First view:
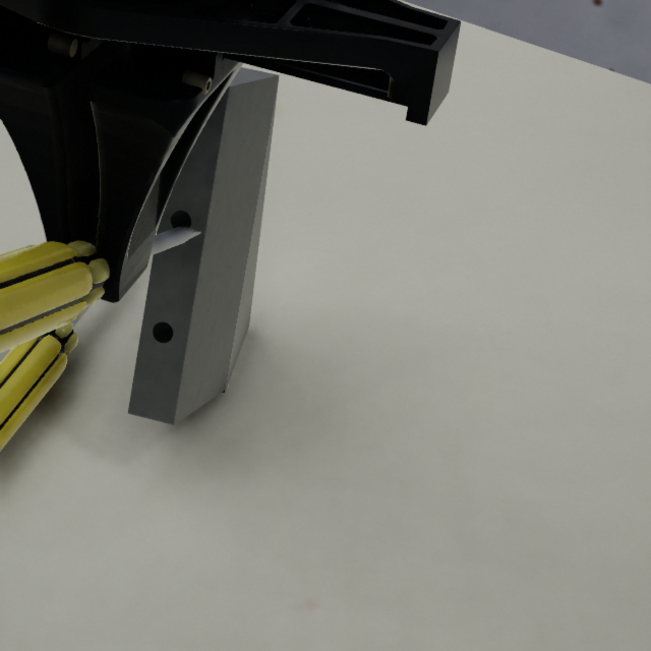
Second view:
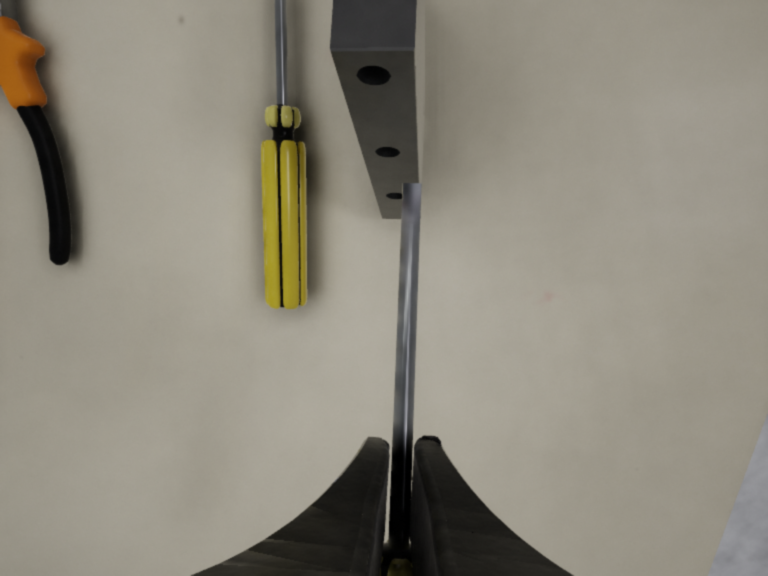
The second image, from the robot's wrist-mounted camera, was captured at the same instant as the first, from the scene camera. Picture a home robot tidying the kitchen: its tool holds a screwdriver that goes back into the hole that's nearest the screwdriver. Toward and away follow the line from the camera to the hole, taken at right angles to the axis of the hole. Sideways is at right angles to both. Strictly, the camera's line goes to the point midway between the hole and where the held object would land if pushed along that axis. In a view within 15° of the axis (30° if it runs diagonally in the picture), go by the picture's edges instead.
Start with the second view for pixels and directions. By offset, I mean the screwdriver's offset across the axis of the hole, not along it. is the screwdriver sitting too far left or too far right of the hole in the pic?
too far right
